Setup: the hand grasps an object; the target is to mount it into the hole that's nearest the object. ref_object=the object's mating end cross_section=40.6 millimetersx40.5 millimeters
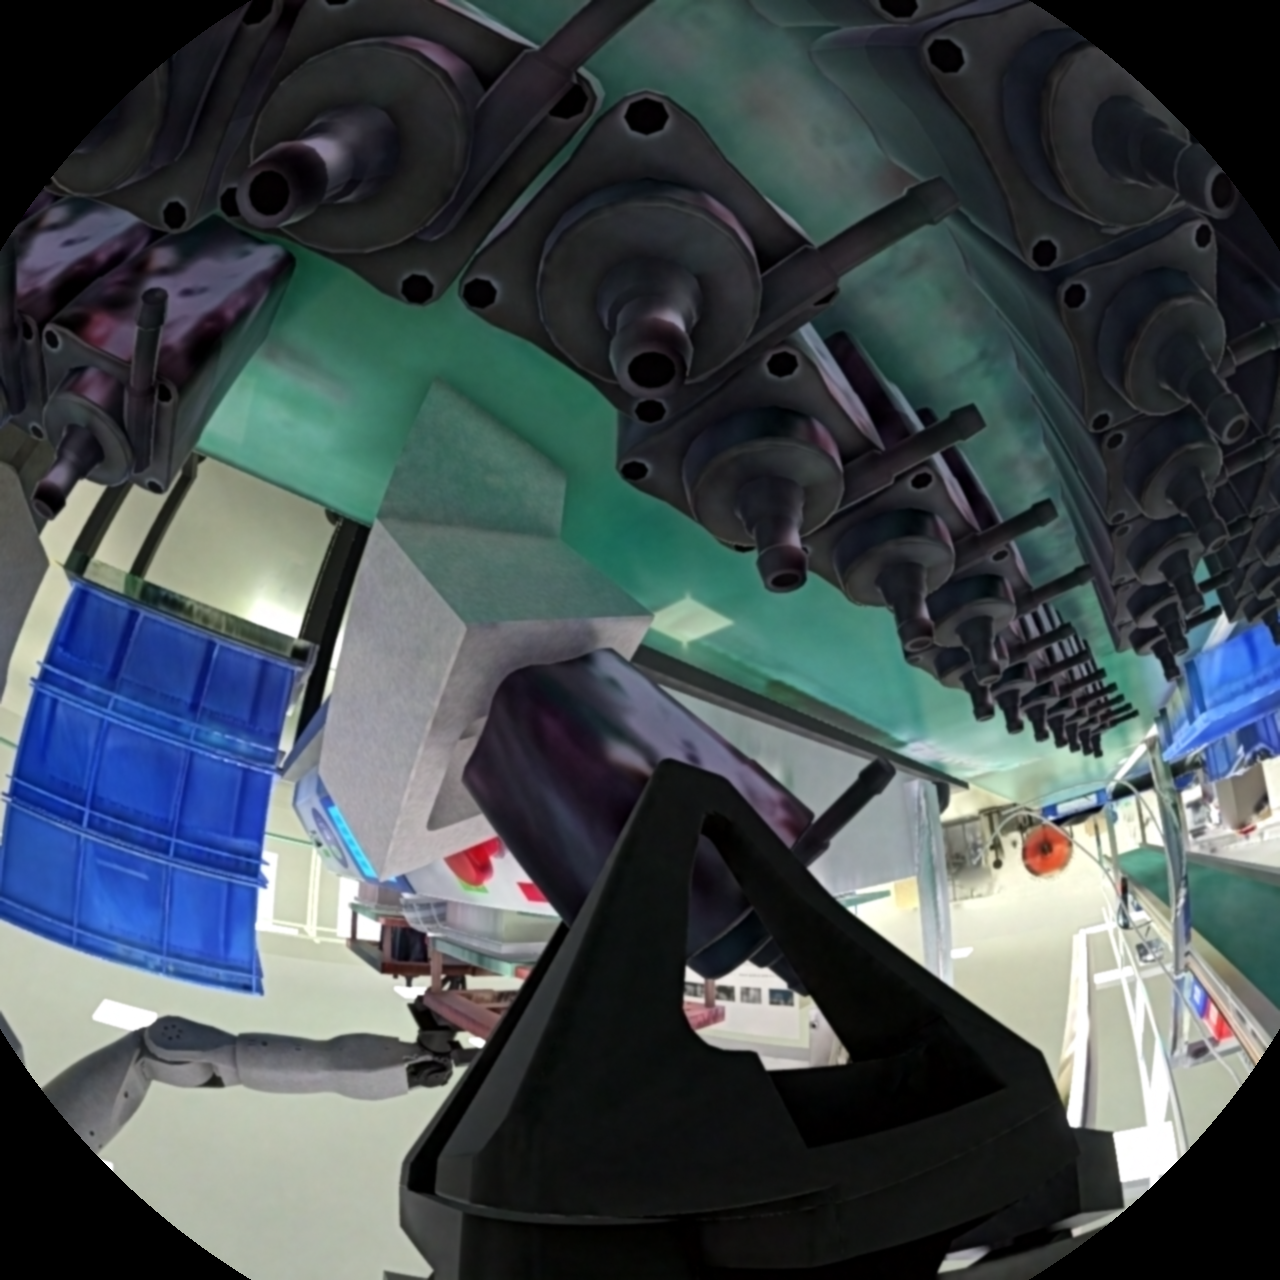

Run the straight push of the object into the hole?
Not yet. Swing the object's back end 3° nearer to the camera, pivoting on its leading end. Twist it 4° clockwise, as seen from its back end. Shift the object 14.5 mm to the left and 18.5 mm further from the camera. Then guide it straight in.
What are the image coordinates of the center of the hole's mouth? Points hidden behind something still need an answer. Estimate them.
(506, 764)
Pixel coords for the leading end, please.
(536, 714)
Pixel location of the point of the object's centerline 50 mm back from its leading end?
(686, 868)
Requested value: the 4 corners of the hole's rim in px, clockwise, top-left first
(466, 720), (590, 693), (533, 794), (422, 835)
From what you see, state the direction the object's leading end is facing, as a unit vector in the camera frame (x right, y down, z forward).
[-0.69, -0.62, 0.38]
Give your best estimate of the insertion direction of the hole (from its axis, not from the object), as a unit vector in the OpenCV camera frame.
[-0.69, -0.59, 0.41]
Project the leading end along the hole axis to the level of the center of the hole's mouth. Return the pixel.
(526, 703)
